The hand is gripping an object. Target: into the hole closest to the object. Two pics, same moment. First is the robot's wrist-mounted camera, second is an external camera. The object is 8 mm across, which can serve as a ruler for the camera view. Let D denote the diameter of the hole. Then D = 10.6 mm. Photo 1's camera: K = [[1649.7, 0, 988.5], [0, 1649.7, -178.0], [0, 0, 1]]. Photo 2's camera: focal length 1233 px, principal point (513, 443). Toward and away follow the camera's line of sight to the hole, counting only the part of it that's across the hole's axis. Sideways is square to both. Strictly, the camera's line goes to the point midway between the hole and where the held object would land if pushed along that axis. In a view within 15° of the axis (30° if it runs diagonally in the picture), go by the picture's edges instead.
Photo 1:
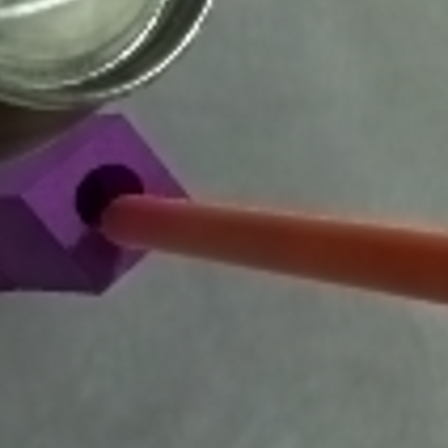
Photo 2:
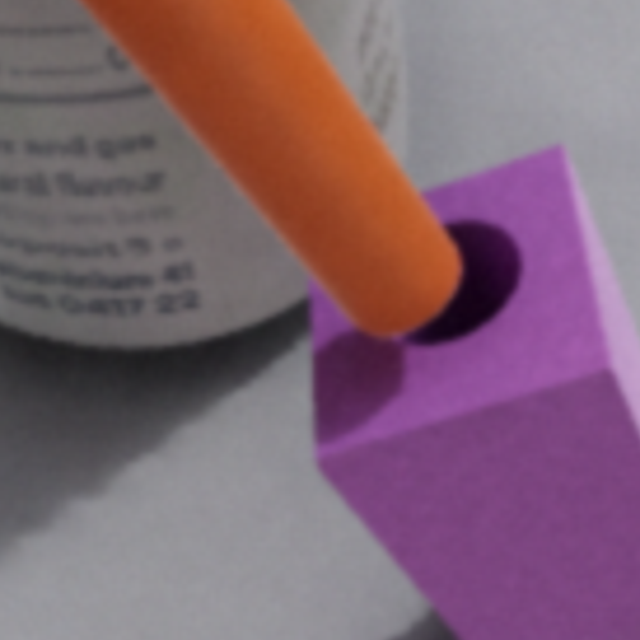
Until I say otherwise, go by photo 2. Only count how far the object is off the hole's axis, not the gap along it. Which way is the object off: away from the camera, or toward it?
toward
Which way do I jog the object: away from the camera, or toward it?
away
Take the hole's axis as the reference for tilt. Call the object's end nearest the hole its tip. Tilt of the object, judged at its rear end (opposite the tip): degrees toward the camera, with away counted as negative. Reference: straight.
-3°
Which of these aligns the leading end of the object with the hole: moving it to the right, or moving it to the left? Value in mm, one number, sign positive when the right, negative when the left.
2.4
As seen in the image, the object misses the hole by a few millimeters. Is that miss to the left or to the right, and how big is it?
To the left, 2.4 mm
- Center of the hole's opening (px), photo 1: (110, 197)
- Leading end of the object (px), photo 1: (127, 219)
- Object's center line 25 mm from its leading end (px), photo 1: (186, 228)
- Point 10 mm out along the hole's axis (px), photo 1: (138, 196)
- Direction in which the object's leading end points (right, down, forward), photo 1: [-0.71, 0.11, 0.69]
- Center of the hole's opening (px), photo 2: (445, 281)
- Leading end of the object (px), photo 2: (405, 286)
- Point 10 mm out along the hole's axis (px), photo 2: (385, 173)
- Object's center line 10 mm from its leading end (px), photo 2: (320, 175)
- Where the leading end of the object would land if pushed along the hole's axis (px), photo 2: (429, 326)
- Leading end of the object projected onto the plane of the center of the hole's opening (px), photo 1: (116, 219)
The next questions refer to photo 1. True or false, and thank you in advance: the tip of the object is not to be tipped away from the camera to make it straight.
True
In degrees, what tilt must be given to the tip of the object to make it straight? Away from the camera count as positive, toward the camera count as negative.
-5°
